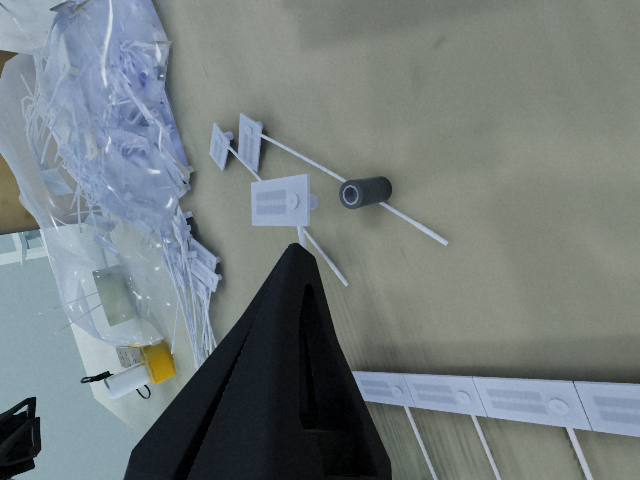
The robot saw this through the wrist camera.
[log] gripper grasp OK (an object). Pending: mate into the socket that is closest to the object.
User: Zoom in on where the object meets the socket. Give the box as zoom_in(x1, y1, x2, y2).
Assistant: zoom_in(250, 160, 370, 280)
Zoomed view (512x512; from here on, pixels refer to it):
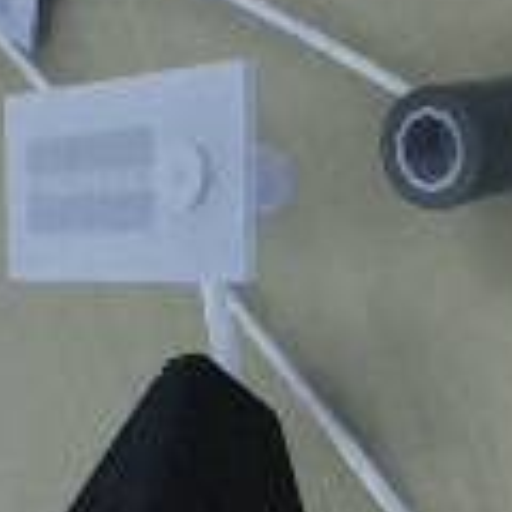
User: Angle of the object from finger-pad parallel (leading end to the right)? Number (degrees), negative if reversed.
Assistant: 16.7
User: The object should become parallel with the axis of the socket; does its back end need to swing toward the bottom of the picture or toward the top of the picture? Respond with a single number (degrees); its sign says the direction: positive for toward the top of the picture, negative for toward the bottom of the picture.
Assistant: -9.8
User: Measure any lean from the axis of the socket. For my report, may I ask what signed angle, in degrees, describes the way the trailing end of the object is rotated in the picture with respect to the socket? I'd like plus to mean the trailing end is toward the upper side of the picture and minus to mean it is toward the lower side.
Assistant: +9.8°
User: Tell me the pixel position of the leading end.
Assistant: (269, 179)
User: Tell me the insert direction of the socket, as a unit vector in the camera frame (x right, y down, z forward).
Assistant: [0.66, -0.22, 0.71]
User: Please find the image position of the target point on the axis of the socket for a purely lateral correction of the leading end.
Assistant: (268, 180)
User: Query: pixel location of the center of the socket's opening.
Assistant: (429, 149)
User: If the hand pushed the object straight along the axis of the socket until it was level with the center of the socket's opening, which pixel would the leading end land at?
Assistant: (430, 148)
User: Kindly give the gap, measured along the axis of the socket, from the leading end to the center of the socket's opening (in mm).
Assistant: 27.1 mm
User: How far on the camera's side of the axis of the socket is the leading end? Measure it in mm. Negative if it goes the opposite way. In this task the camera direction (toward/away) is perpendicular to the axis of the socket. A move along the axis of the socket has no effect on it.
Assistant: 0.2
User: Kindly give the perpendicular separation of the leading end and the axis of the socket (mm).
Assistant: 0.2 mm
